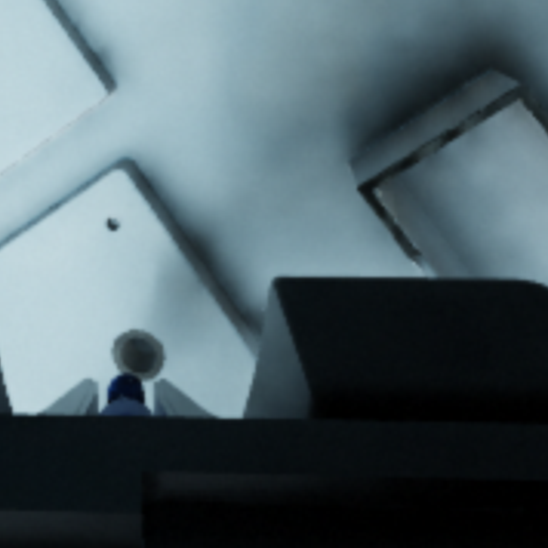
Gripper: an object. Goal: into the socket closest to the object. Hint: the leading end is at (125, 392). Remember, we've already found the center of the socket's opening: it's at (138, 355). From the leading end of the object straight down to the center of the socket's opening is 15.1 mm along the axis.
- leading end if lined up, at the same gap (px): (125, 390)
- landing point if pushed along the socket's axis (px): (138, 356)
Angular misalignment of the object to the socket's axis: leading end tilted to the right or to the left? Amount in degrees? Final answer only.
7 deg left
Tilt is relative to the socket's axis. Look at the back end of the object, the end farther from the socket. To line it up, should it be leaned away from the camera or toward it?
Away
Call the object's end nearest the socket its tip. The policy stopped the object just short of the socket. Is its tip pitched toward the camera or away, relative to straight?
Its tip is pitched away from the camera.
